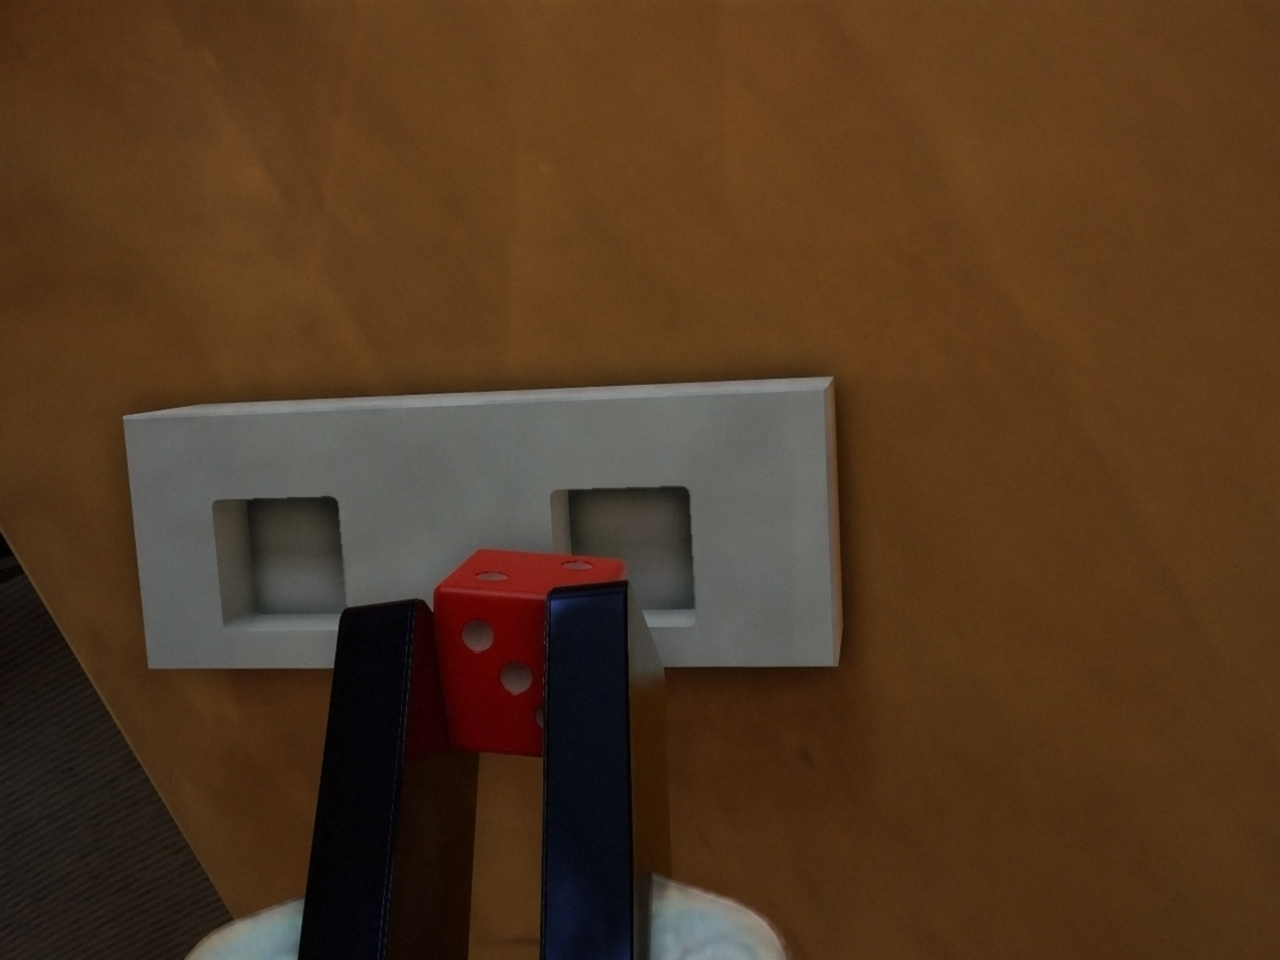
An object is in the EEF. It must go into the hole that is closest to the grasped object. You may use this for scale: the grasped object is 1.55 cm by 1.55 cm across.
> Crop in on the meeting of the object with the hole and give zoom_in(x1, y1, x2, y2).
zoom_in(490, 440, 840, 790)
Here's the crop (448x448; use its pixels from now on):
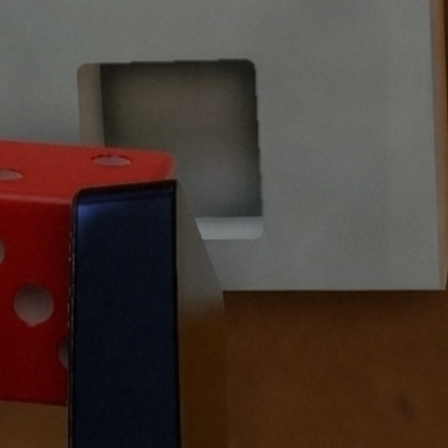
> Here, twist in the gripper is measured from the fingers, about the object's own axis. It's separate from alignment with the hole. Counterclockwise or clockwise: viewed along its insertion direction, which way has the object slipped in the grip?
It has slipped clockwise in the grip.
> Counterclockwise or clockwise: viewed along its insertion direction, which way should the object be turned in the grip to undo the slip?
It should be turned counterclockwise in the grip.
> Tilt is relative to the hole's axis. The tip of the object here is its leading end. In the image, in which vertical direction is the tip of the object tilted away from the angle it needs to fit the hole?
Up
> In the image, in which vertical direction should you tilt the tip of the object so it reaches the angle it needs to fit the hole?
Down
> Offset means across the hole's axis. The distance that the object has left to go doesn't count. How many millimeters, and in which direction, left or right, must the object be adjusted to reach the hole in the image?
1.9 mm, right
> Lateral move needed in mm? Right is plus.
1.9 mm
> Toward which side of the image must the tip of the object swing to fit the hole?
Right
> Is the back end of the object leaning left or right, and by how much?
Right, 3°
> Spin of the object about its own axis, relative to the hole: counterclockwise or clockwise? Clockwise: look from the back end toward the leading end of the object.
Clockwise
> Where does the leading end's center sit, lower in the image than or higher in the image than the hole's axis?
Lower
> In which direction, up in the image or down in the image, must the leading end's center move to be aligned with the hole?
Up
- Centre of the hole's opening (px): (169,150)
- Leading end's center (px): (75,239)
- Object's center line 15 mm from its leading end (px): (32,300)
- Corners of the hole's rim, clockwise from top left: (75,63), (254,58), (263,238), (86,240)
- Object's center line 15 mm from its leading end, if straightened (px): (22,290)
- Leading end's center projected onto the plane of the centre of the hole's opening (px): (150,166)
